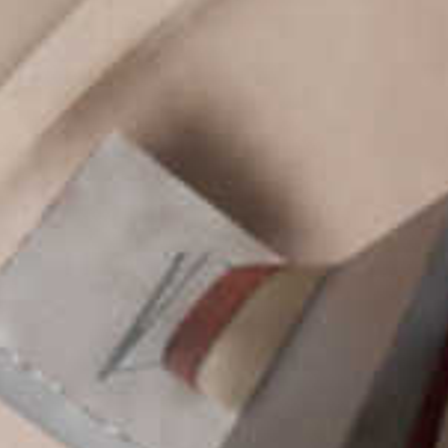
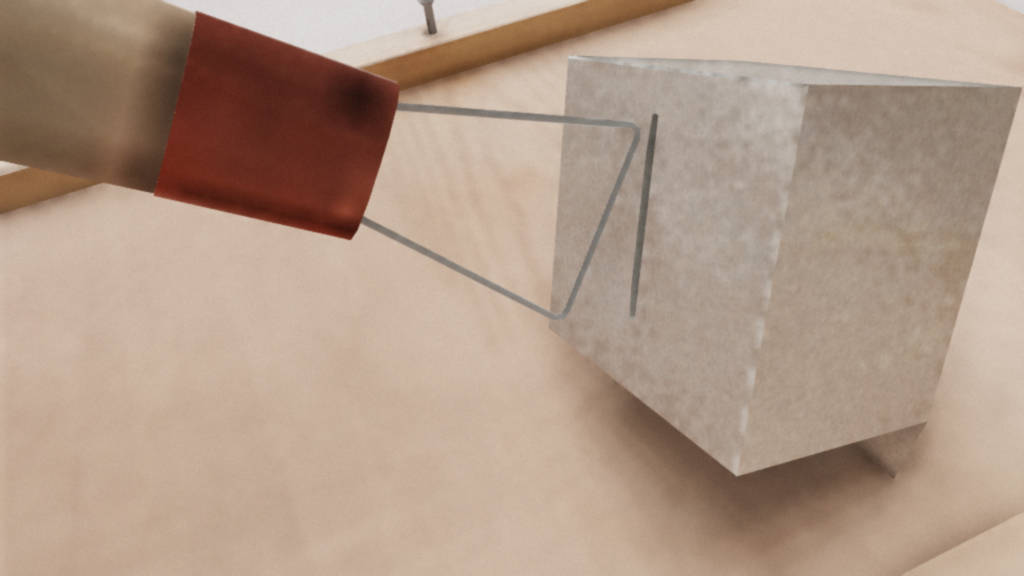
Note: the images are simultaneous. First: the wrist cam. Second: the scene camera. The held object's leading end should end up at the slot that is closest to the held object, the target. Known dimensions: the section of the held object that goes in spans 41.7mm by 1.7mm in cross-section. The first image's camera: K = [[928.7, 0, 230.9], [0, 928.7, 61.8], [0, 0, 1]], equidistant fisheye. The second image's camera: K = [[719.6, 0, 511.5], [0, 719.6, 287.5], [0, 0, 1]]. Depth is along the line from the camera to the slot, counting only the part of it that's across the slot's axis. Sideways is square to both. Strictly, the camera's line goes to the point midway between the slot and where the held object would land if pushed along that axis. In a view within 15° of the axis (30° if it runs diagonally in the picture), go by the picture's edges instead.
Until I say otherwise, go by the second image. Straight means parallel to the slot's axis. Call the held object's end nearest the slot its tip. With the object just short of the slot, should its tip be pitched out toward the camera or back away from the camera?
Out toward the camera
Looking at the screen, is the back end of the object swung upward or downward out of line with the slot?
upward
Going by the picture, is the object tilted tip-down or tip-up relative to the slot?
tip-down
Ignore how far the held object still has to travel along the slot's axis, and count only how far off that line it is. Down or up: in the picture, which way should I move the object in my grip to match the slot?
up
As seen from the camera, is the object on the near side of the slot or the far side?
far
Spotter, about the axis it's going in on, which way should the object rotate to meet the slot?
Counterclockwise
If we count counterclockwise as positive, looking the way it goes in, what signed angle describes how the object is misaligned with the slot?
-3°
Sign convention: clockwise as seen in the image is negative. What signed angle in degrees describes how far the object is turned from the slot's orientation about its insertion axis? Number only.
-3
